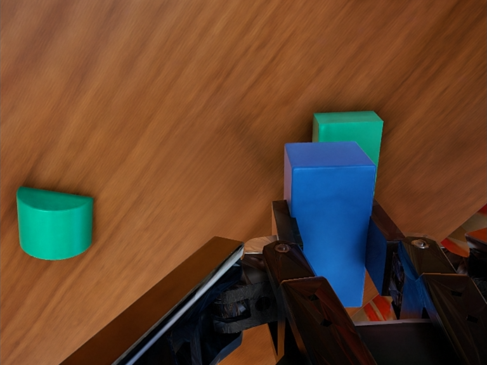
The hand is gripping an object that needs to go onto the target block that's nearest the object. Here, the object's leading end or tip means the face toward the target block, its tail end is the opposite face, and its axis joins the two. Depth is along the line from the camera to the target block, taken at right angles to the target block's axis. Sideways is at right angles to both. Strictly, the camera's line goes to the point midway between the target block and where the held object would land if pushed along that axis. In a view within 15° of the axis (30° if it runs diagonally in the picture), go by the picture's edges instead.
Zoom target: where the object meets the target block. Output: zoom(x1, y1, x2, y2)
zoom(200, 70, 440, 310)
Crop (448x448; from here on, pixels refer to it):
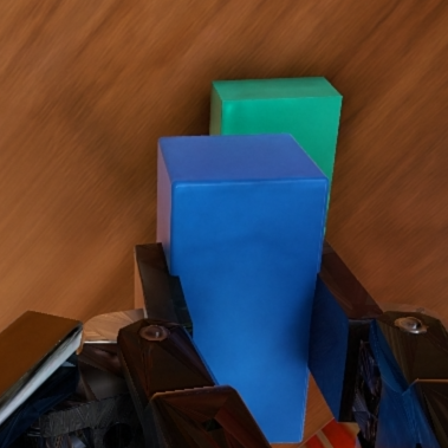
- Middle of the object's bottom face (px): (218, 258)
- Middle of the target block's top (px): (272, 213)
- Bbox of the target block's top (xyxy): [210, 95, 343, 315]
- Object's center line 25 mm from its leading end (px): (239, 311)
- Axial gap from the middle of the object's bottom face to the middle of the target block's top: 1.8 cm
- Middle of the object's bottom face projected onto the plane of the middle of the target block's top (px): (205, 221)
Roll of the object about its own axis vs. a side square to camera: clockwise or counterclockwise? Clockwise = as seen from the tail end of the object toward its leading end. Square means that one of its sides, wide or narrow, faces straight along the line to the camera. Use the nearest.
Clockwise
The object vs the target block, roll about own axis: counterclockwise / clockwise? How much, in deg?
Clockwise, 0.8 degrees
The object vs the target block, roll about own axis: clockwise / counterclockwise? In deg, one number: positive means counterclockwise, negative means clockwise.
-0.8
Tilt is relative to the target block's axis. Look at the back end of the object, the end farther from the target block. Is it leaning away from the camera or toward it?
Toward it
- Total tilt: 5.8 degrees
